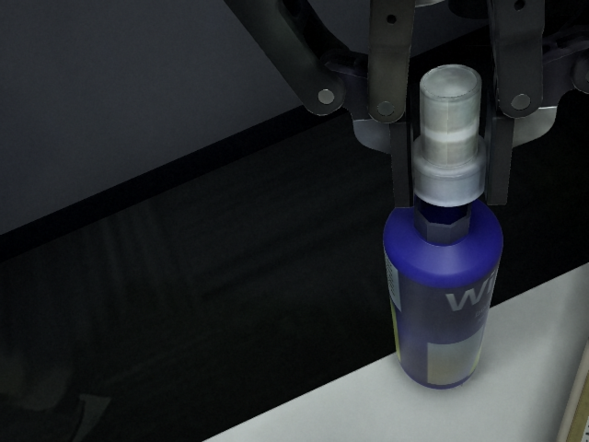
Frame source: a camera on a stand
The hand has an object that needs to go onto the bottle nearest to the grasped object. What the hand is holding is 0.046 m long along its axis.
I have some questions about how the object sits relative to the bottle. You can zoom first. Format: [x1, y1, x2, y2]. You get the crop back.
[350, 20, 580, 250]
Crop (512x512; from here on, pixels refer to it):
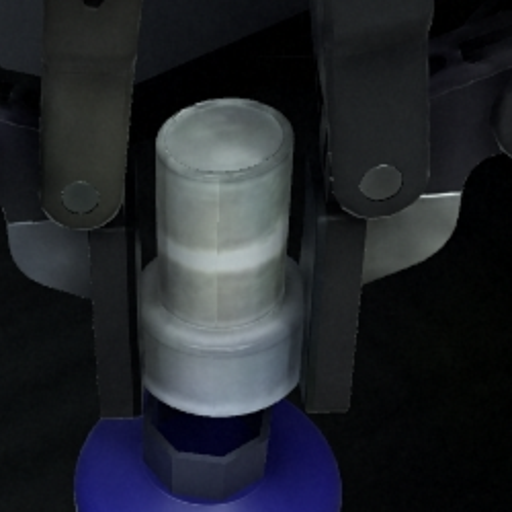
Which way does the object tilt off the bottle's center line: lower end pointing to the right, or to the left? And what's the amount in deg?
Right, 1°
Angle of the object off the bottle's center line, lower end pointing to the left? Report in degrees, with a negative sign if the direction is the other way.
-1
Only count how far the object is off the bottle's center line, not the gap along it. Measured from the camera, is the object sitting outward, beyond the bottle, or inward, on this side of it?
Outward
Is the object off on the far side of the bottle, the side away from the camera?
Yes
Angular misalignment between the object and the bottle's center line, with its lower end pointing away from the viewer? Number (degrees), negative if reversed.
-4
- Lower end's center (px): [218, 354]
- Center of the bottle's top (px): [207, 411]
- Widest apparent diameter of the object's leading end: 174 px
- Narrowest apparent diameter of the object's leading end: 120 px
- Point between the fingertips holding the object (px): [219, 375]
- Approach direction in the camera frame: [0.19, 0.58, 0.79]
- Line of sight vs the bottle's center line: 37°
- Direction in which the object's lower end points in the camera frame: [0.20, 0.64, 0.74]
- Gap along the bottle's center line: 0.0127 m
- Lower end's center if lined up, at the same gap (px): [210, 366]
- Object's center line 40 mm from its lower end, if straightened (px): [229, 177]
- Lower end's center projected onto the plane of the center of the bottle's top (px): [215, 400]
